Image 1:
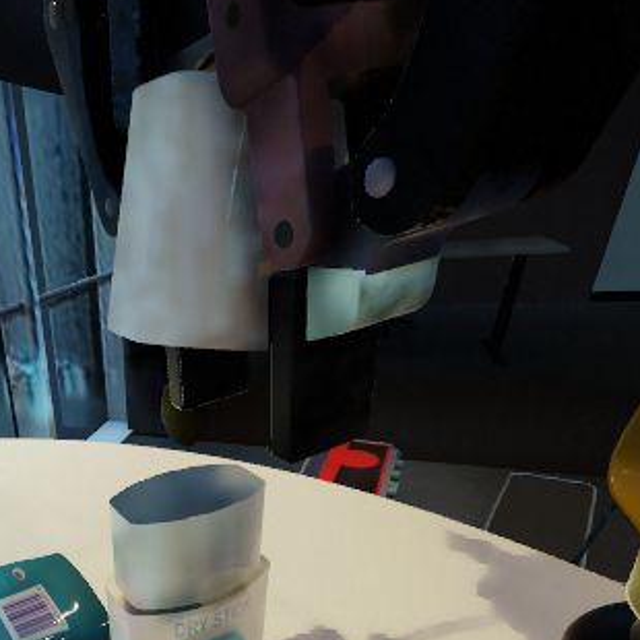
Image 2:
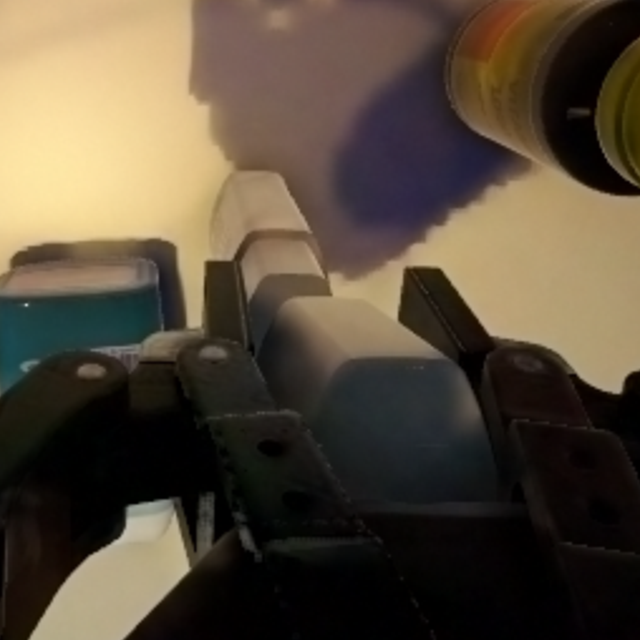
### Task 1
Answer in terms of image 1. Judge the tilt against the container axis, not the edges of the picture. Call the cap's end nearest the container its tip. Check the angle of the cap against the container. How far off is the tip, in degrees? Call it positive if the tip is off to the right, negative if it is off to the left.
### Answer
-10.5°
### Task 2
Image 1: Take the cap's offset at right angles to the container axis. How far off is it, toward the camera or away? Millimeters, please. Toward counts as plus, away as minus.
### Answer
-2.2 mm
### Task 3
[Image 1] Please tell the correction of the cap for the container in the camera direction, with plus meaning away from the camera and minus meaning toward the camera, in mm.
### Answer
-2.2 mm
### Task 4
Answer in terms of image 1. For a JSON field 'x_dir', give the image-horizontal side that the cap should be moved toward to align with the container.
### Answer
left
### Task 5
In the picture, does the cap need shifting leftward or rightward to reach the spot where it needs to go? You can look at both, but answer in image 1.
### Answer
It needs shifting leftward.
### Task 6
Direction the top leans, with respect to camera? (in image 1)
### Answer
Away from the camera.
